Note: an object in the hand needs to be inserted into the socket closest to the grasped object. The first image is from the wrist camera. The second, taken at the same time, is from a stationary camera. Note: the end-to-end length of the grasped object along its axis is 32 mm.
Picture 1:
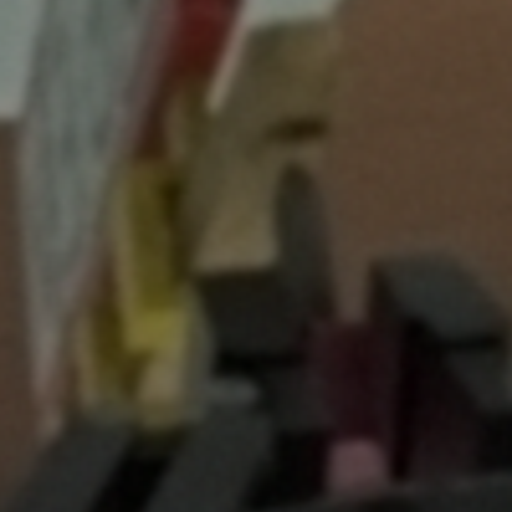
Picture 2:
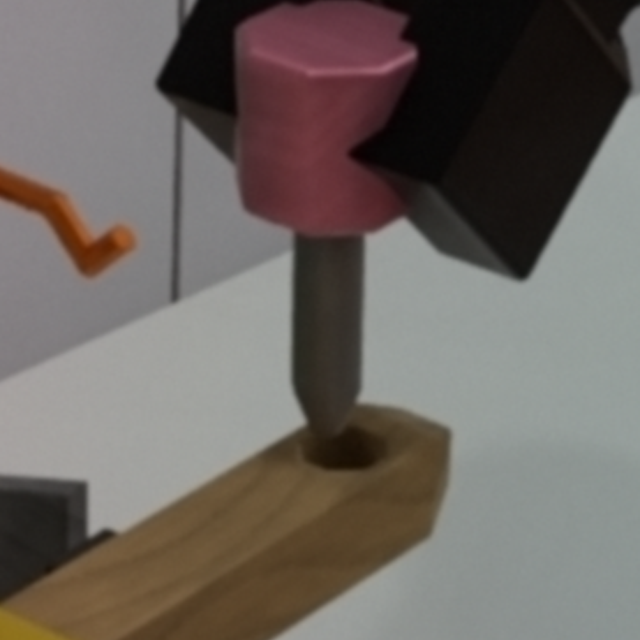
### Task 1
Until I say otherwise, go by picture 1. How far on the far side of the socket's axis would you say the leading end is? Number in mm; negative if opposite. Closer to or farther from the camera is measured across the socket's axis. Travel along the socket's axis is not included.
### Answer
2.3
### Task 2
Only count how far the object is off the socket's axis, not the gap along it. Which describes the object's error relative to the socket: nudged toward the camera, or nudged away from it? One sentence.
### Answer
It's nudged away from the camera.
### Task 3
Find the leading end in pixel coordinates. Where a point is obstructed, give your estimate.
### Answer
[292, 163]
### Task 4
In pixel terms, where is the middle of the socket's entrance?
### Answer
[292, 131]
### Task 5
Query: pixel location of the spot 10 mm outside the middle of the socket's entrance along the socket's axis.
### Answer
[306, 224]
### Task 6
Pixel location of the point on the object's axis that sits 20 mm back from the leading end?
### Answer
[315, 352]
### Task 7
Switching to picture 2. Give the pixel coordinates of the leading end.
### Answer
[325, 432]
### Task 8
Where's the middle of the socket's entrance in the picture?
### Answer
[341, 449]
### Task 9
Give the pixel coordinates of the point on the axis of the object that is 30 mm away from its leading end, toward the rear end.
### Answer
[332, 58]
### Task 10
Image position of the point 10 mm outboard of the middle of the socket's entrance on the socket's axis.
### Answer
[346, 332]
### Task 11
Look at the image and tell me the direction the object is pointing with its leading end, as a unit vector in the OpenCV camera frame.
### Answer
[-0.08, 0.87, 0.48]
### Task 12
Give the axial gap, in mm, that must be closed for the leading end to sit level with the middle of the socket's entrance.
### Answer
2.5 mm
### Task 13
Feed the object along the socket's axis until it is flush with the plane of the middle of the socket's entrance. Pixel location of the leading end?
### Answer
[323, 462]
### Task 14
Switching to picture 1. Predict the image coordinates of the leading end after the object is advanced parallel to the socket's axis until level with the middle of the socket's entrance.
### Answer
[289, 140]
